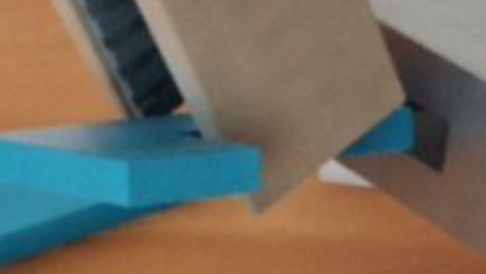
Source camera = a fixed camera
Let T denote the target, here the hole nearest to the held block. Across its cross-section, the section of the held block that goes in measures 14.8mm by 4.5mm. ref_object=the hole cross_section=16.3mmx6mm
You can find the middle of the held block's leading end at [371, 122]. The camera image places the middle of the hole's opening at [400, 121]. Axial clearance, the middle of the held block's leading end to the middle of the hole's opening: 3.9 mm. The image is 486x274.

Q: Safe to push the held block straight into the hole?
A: Not yet. Roll the held block 17° clockwise, as seen from its back end. Then slide it straight in.
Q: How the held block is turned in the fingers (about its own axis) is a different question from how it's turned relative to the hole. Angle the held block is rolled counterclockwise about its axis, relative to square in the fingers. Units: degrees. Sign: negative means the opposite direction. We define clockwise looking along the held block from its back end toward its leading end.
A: 16
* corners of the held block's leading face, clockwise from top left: [331, 97], [411, 107], [413, 148], [332, 137]
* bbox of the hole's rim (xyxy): [352, 69, 450, 174]
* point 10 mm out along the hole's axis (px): [327, 130]
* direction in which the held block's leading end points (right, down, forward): [0.85, -0.06, 0.52]
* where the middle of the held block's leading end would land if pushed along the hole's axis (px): [399, 118]
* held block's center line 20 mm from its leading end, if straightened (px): [221, 142]
